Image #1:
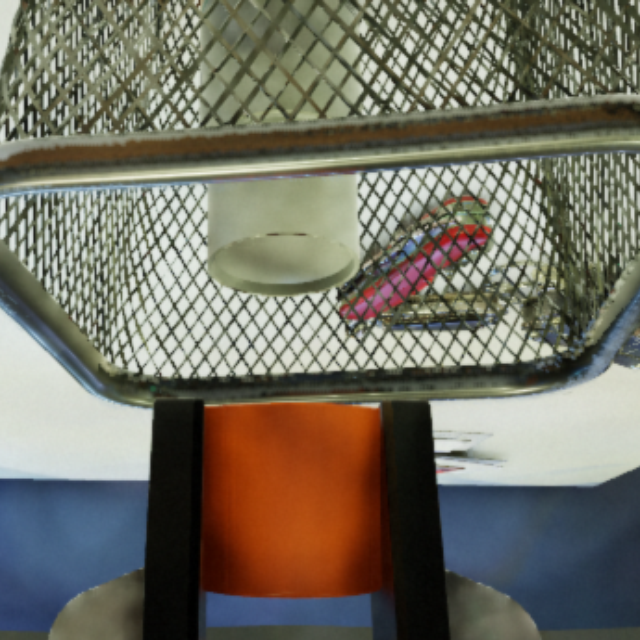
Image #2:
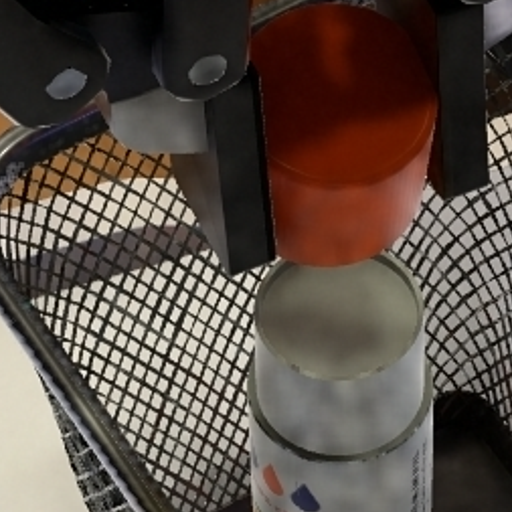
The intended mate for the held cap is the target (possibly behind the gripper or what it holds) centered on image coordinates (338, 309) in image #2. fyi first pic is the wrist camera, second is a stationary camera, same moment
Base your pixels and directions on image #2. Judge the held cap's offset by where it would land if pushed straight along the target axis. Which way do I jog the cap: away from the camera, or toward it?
toward

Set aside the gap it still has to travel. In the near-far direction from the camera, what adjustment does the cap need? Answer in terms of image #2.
Move it nearer the camera.

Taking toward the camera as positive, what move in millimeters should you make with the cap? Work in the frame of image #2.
5.1 mm

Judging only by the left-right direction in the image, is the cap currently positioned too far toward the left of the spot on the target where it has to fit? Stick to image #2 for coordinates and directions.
Yes

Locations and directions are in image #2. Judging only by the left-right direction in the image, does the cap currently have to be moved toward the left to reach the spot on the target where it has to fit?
No

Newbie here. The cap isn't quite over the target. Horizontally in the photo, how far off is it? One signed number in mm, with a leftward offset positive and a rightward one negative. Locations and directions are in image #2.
+1.8 mm

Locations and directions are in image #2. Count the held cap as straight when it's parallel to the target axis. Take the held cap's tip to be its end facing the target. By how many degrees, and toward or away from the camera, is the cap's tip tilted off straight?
11 degrees, away from the camera.

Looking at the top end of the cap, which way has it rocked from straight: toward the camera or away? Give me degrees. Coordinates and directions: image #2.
Toward the camera, 11°

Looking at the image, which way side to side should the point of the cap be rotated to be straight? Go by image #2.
Right

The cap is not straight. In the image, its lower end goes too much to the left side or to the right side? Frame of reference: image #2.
left

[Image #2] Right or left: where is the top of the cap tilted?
right
